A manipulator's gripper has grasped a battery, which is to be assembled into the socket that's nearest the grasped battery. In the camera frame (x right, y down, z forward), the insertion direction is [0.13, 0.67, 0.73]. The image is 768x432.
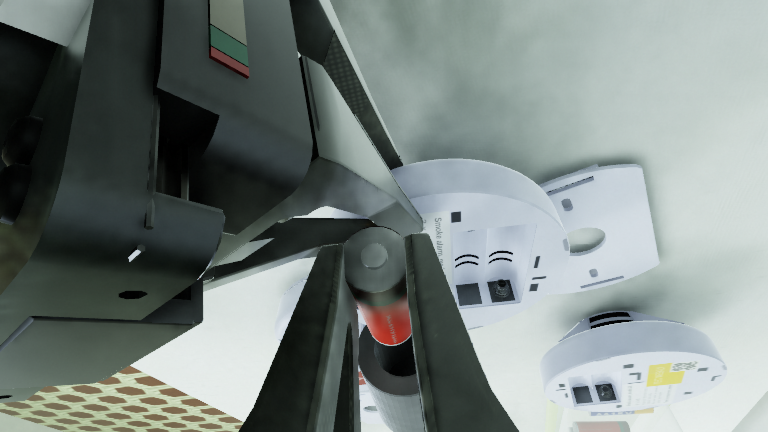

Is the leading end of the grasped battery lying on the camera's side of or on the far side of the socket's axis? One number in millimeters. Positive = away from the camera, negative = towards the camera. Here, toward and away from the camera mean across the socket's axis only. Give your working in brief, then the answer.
Leading end at [391, 321], socket at [403, 346]
Gap along the axis ≈ 8.4 mm
Pushed straight in, it lands at [394, 334]
Its miss has a component of 13.7 px away from the camera
Scale that way ≈ 3.04 px/mm
Offset = 13.7 / 3.04 = 4.5 mm
=> 4.5
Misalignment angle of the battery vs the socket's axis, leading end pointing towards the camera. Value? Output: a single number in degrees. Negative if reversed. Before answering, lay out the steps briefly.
If it were straight, the battery would be seen about 28° from end-on
It's seen about 15° from end-on
Its tail end leans 28 - 15 = 13° towards the camera, so its leading end points away from the camera
=> -13
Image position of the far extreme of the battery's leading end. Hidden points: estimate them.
[386, 299]
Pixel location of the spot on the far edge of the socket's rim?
[397, 320]
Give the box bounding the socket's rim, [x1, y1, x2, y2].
[374, 320, 432, 376]
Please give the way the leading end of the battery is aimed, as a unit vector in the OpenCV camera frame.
[0.08, 0.48, 0.87]
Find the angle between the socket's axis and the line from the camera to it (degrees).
25°
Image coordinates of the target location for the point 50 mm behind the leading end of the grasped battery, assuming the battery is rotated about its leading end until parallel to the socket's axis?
[364, 207]
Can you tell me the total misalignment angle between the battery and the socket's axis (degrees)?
14°
